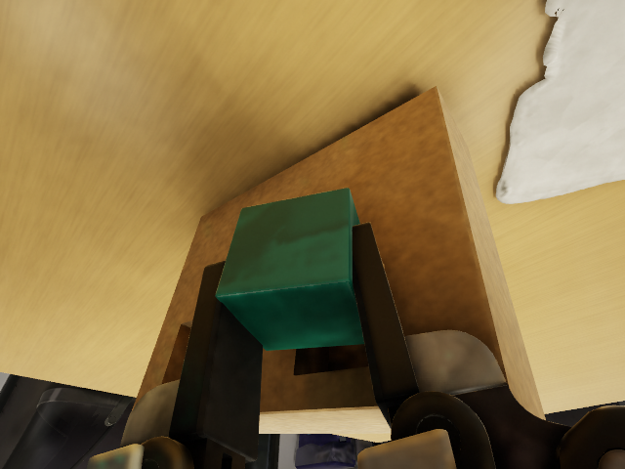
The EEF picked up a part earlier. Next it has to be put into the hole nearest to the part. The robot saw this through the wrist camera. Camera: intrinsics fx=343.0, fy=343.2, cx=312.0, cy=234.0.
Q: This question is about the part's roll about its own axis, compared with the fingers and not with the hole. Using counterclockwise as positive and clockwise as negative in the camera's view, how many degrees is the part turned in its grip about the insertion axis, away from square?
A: -7.9°

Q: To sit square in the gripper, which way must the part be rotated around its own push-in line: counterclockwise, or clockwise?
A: It must be rotated counterclockwise, by 7.9 degrees.

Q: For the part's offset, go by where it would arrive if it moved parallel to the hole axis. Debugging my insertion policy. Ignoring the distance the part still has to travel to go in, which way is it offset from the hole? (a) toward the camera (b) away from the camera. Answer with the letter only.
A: b

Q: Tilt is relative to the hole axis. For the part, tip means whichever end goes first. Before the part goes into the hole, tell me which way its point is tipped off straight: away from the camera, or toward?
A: Away

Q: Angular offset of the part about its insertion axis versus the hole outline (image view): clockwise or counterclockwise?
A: counterclockwise

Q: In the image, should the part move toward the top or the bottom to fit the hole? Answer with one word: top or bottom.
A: bottom

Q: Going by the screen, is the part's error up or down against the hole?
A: The error is up on the screen.

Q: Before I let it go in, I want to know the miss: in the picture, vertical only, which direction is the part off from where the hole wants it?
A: Up

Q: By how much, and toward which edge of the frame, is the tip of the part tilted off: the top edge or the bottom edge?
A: 16.0° toward the bottom edge
